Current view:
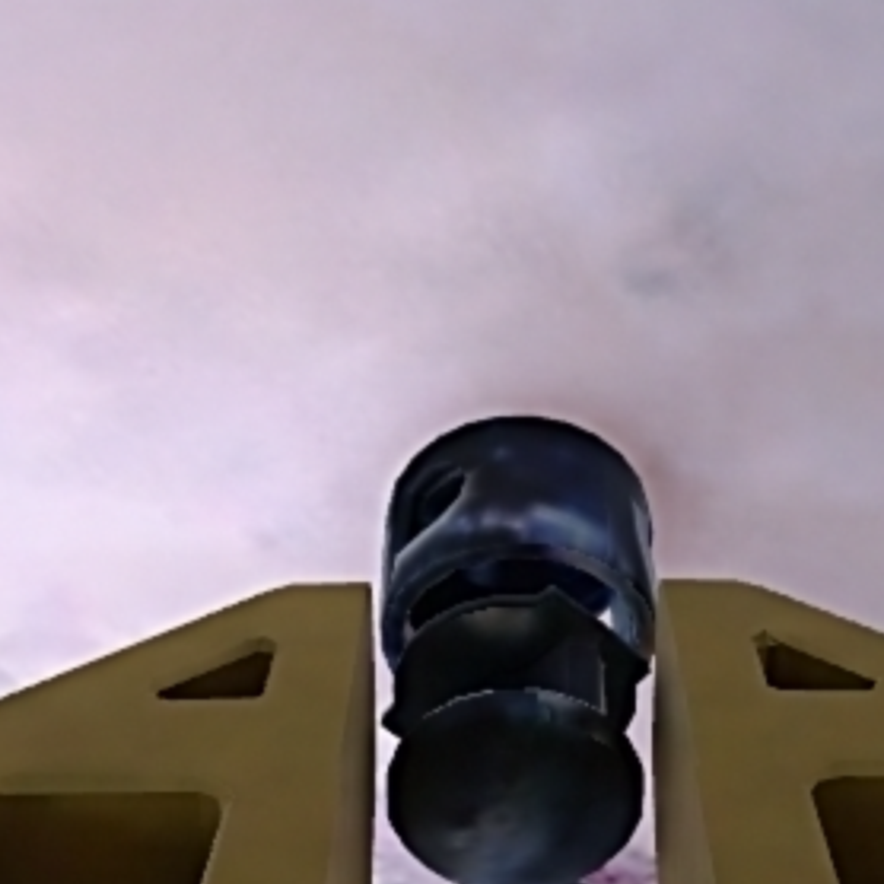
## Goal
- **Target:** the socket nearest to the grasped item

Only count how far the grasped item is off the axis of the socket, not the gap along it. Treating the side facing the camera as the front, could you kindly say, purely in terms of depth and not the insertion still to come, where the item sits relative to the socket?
In front of it

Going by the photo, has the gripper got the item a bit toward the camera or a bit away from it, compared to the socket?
A bit toward the camera, 3.1 mm.

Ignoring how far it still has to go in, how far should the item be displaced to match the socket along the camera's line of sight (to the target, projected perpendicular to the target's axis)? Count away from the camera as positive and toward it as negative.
+3.1 mm

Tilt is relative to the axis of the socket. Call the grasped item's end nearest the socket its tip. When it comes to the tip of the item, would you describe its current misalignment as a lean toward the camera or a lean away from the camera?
Away

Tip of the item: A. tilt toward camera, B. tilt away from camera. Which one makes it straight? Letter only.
A
